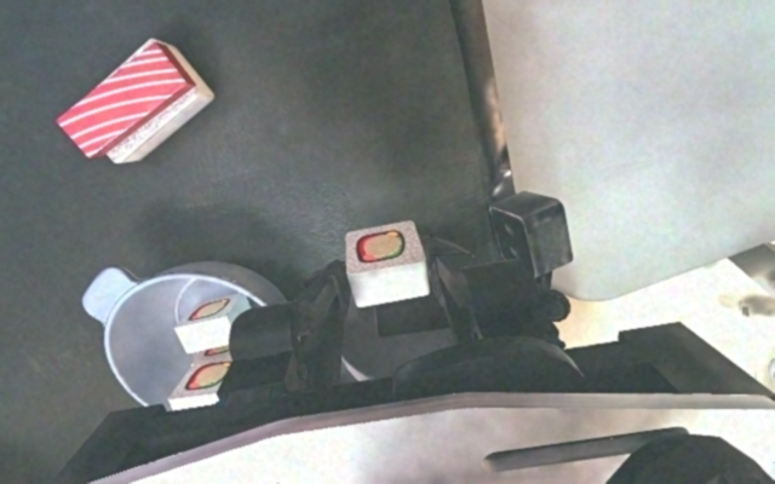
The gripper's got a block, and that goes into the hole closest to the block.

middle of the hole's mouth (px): (410, 298)
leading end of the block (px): (389, 277)
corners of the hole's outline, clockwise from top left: (370, 273), (440, 263), (456, 326), (375, 338)
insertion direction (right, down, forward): [0.11, 0.65, 0.75]
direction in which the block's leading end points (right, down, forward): [0.16, 0.81, 0.57]
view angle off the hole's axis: 32 deg
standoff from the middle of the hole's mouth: 15.6 mm
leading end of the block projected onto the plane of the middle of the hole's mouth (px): (392, 293)
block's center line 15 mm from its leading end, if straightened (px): (386, 260)
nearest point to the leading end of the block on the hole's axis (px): (408, 282)
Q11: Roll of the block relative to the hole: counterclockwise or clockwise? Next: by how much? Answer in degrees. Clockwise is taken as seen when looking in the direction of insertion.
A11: 2 deg counterclockwise
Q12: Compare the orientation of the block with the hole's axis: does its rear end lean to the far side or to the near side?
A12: far side
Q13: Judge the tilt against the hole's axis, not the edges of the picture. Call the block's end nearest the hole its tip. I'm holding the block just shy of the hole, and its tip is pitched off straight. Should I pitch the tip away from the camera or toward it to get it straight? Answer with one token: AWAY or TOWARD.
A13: AWAY
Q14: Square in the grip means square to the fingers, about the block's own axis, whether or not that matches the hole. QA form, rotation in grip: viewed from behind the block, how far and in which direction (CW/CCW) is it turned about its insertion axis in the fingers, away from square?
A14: 3° CCW
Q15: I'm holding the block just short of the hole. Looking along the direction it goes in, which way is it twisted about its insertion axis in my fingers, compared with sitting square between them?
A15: Counterclockwise
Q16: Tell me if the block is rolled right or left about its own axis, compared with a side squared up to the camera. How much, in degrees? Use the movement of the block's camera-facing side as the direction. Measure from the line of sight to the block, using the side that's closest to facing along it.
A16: 2 deg left
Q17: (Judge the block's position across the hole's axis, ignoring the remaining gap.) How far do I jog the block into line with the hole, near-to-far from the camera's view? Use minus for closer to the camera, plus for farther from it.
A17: -5.1 mm
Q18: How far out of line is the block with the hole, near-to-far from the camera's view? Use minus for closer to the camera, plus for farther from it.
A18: +5.1 mm
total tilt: 14 deg
